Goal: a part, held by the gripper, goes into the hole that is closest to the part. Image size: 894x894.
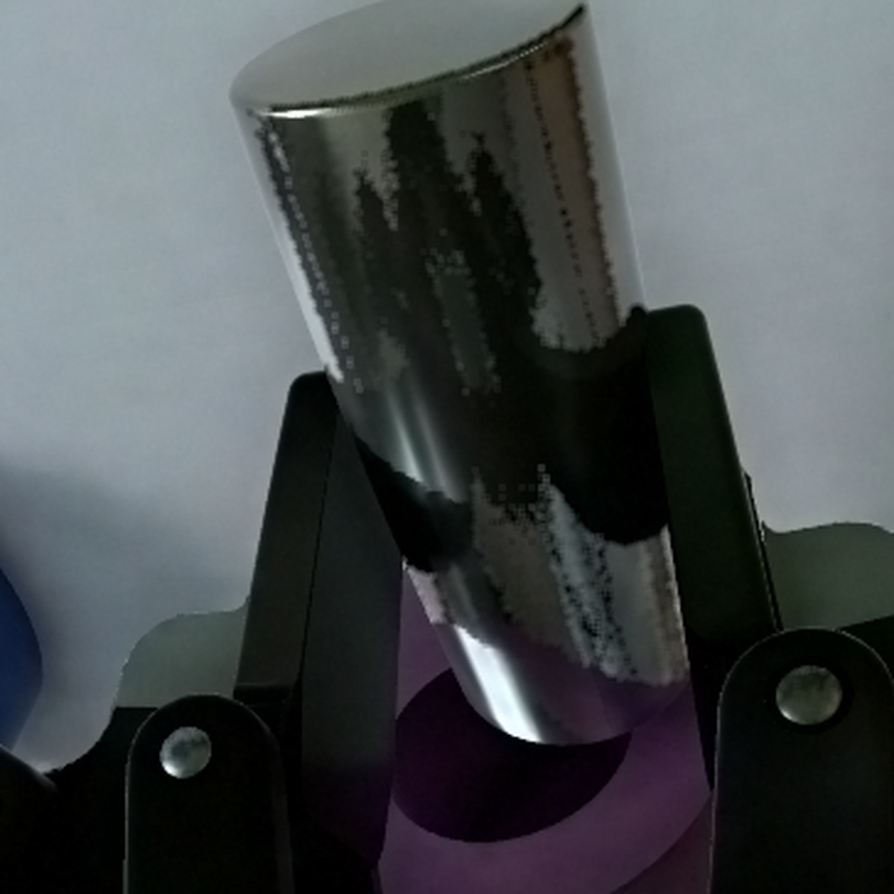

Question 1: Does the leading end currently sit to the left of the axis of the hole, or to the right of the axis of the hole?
Right
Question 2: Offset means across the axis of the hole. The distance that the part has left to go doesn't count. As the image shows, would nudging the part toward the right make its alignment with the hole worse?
Yes
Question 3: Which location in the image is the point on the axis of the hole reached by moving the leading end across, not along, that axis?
x=486, y=701
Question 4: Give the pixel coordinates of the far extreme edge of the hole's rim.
x=472, y=656
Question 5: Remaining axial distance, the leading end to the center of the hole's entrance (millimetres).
7 mm
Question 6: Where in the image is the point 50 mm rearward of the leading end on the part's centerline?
x=486, y=335
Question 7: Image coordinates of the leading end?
x=578, y=644
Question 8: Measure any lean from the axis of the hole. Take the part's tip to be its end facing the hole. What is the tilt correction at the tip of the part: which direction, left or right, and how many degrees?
Right, 3°
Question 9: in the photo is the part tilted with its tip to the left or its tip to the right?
left
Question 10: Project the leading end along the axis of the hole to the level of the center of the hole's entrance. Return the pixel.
x=594, y=680
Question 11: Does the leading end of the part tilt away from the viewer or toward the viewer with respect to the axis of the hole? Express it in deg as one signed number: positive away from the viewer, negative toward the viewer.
7
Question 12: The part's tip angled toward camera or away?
away
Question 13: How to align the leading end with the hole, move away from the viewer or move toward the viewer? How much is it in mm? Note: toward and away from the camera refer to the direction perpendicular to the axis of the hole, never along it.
Toward, 3 mm
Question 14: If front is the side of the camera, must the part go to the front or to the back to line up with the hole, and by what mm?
To the front, 3 mm.
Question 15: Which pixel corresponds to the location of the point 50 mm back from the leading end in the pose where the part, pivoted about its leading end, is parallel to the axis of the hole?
x=447, y=319
